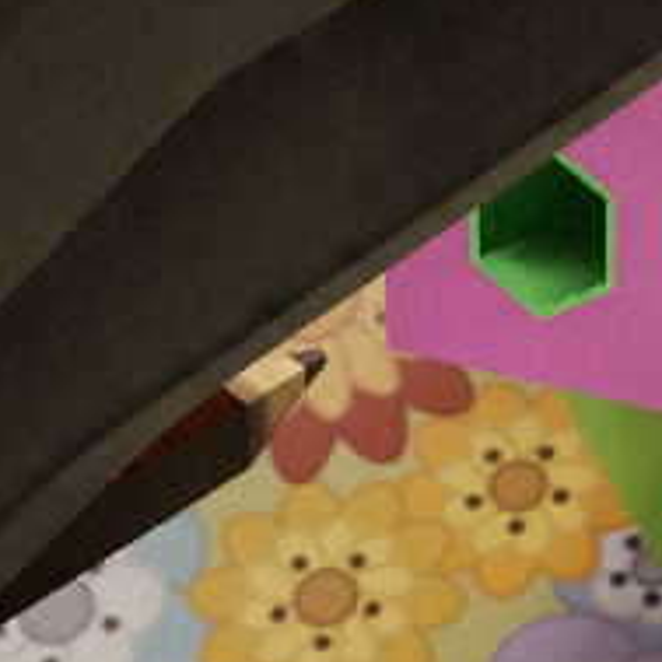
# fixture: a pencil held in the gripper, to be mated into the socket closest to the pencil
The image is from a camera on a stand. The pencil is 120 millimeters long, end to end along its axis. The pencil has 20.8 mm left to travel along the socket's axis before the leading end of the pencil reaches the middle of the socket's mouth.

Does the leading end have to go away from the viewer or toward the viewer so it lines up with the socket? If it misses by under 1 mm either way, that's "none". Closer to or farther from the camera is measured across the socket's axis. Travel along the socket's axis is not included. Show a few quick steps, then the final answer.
Leading end at (323, 354), socket at (541, 229)
Gap along the axis ≈ 20.8 mm
Pushed straight in, it lands at (518, 275)
Its miss has a component of 38.4 px away from the viewer
Scale that way ≈ 11.48 px/mm
Offset = 38.4 / 11.48 = 3.3 mm
Answer: toward

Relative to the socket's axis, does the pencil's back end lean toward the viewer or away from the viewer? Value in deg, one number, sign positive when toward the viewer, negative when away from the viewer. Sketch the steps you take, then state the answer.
If it were straight, the pencil would be seen about 44° from end-on
It's seen about 34° from end-on
Its back end leans 44 - 34 = 10° toward the viewer, so its leading end points away from the viewer
Answer: 10

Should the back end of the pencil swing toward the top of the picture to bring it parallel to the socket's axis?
yes

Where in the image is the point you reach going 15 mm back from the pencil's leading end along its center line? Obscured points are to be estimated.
(192, 431)

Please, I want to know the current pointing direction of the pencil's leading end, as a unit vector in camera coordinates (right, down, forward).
[0.34, -0.33, 0.88]

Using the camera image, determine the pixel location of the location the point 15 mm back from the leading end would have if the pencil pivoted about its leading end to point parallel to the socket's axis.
(152, 425)

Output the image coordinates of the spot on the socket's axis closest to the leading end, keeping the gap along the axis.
(346, 304)
